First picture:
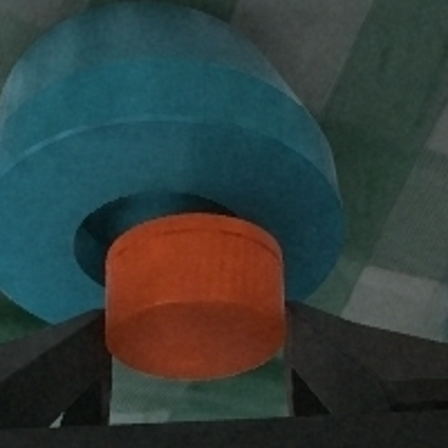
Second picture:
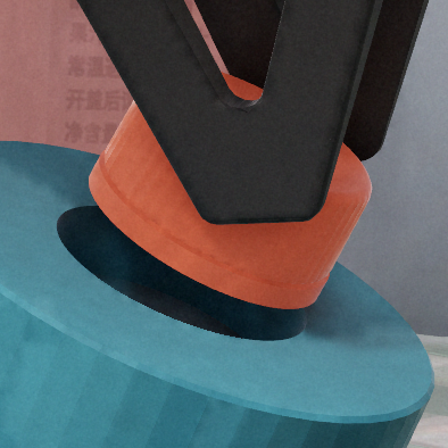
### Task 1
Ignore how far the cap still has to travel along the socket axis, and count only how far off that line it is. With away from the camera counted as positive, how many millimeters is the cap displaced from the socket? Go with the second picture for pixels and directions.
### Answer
6.0 mm
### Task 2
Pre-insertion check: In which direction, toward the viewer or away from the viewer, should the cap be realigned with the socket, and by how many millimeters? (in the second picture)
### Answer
Toward the viewer, 6.0 mm
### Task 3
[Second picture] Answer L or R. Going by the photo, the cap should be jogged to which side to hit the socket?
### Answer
L
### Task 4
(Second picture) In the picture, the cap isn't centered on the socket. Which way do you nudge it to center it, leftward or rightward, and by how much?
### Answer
Leftward, 0.7 mm
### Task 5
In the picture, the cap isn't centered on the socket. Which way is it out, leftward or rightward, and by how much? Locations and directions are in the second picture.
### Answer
Rightward, 0.7 mm
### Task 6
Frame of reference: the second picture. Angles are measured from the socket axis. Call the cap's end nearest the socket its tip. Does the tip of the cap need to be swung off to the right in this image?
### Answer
Yes.
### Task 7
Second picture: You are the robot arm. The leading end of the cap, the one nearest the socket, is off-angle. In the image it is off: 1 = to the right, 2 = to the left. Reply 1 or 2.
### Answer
2
